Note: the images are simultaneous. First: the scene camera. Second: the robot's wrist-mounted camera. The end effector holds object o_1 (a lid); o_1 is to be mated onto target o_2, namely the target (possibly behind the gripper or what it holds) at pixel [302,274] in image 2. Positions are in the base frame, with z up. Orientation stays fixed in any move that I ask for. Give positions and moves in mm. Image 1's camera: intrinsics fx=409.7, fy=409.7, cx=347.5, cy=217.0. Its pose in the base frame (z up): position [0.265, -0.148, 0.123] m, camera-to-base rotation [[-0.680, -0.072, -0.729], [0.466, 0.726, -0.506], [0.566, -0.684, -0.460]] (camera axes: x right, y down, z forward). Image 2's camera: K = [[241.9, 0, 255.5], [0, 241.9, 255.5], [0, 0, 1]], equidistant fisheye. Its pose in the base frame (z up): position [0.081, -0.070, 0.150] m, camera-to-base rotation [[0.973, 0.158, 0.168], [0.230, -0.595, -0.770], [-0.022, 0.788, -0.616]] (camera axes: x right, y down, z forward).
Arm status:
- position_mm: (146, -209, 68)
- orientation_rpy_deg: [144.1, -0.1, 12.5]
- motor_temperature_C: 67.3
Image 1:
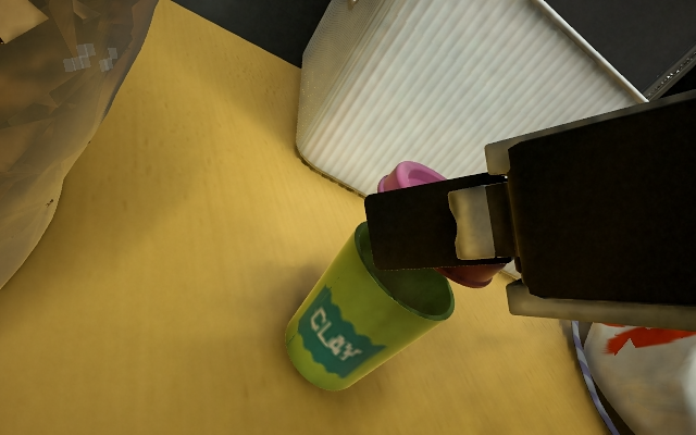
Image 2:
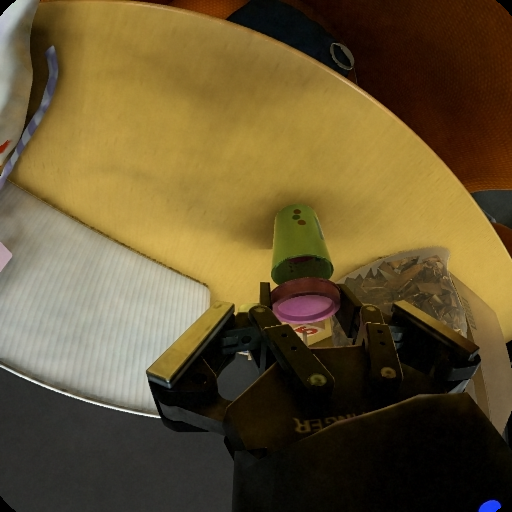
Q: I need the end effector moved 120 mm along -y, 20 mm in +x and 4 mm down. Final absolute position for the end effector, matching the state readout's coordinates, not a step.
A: (166, -329, 64)

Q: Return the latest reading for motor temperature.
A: 67.3 C
